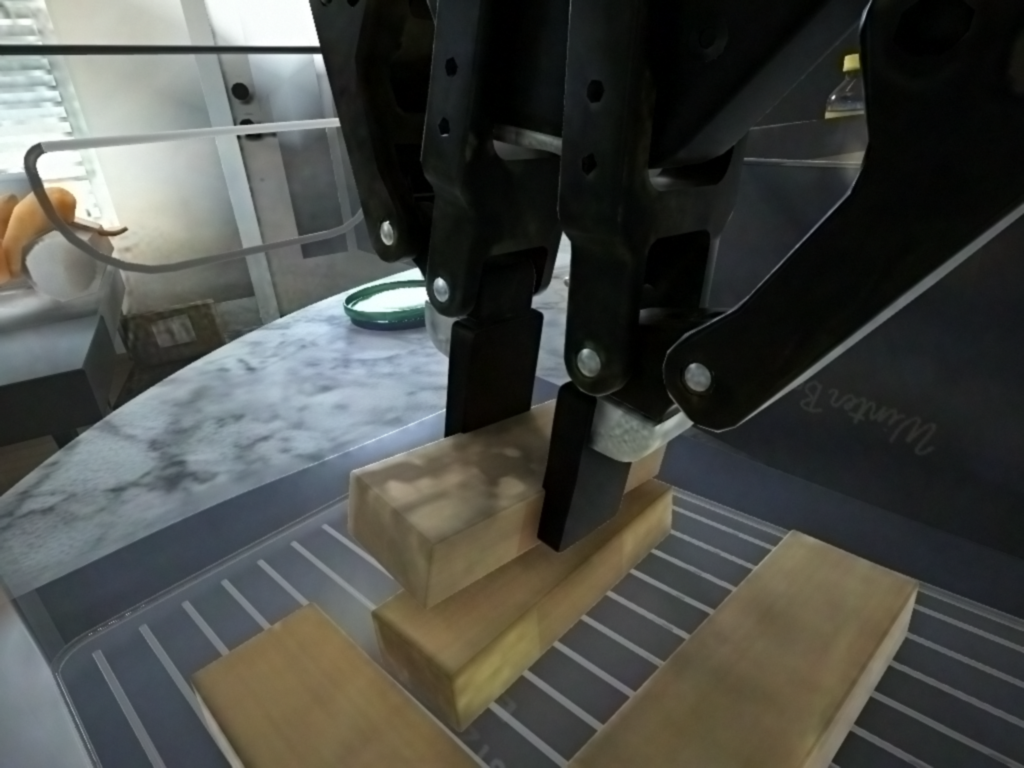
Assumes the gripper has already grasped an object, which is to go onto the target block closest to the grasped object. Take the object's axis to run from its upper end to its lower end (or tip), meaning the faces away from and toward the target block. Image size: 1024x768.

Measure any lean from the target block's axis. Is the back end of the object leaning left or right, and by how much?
Right, 13°
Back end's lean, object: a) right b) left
a
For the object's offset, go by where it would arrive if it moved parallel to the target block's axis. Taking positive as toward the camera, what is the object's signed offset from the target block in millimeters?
-3 mm
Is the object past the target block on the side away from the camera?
Yes
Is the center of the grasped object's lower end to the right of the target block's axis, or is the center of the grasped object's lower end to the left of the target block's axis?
left
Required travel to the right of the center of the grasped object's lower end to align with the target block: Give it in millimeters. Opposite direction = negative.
3
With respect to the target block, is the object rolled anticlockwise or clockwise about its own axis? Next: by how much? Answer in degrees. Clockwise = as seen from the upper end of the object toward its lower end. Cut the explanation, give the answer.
1° clockwise
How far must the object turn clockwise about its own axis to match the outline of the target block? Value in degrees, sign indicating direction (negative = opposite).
-1
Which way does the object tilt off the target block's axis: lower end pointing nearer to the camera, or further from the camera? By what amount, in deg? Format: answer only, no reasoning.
2° further
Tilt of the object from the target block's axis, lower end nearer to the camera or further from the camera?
further
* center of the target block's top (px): (538, 541)
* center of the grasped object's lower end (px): (522, 499)
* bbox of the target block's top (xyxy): [366, 454, 675, 681]
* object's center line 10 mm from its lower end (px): (529, 463)
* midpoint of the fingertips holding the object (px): (527, 490)
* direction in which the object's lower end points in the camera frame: [-0.15, 0.89, 0.43]
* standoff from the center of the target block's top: 9 mm
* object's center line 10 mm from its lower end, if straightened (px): (519, 462)
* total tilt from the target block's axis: 13°
